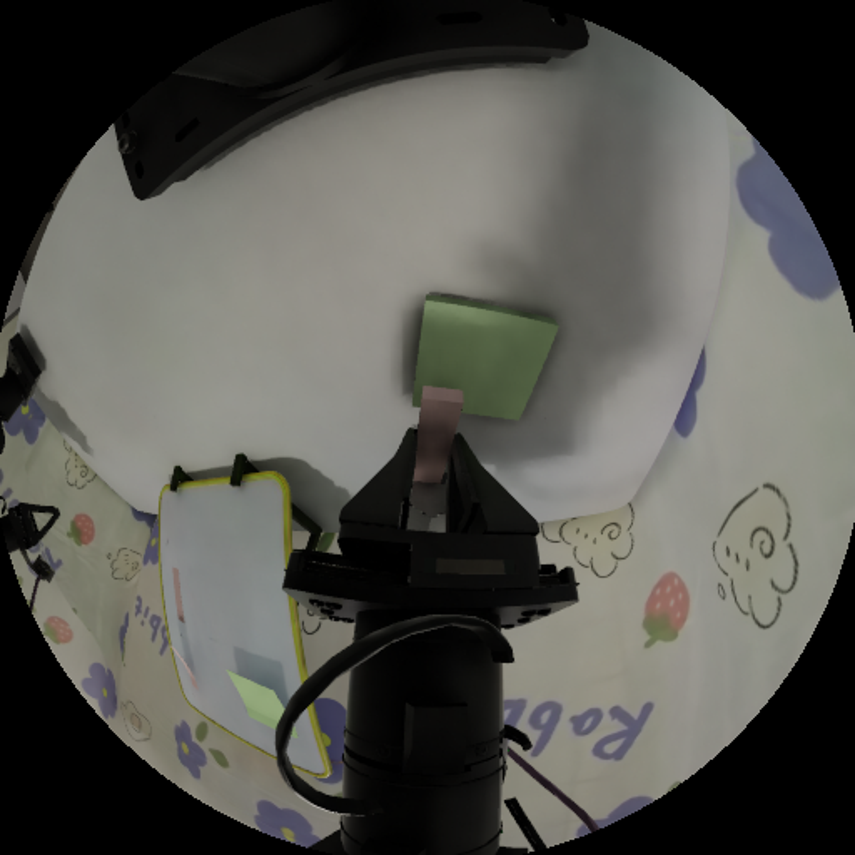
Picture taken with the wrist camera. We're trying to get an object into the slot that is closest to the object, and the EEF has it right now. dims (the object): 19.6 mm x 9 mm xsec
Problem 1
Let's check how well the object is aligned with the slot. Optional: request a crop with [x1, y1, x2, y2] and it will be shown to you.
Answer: [330, 350, 500, 520]
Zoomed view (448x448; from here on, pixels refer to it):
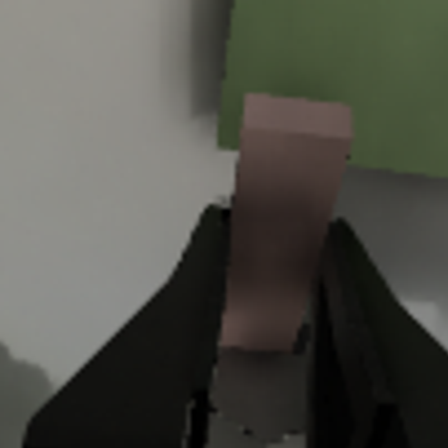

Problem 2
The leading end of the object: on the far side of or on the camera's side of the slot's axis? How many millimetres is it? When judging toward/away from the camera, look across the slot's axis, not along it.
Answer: 2 mm to the camera's side

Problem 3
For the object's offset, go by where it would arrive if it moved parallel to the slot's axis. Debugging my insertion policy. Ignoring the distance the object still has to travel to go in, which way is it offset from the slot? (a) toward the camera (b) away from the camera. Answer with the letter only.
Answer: a

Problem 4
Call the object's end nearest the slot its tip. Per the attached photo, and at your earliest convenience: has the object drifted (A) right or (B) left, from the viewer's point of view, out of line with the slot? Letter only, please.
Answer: B

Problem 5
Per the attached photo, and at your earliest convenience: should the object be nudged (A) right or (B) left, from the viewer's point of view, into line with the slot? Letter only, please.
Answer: A

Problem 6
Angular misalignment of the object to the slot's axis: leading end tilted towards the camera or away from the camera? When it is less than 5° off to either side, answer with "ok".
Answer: ok

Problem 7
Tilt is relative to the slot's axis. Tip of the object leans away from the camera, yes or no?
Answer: Yes

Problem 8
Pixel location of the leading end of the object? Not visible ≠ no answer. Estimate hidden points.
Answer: [254, 334]

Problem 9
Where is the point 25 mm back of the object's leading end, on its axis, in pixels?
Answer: [265, 278]

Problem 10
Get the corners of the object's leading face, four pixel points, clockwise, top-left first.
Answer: [216, 315], [292, 323], [291, 353], [214, 345]

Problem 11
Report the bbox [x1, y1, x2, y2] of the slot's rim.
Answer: [231, 315, 313, 357]

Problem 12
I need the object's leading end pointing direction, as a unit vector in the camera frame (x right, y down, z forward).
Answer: [-0.11, 0.64, 0.76]

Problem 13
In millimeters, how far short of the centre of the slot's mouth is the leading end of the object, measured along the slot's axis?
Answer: 2 mm

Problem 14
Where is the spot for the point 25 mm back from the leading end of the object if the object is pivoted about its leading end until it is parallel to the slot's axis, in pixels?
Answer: [266, 272]

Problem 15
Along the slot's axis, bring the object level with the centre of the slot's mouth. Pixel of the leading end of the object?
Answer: [253, 339]
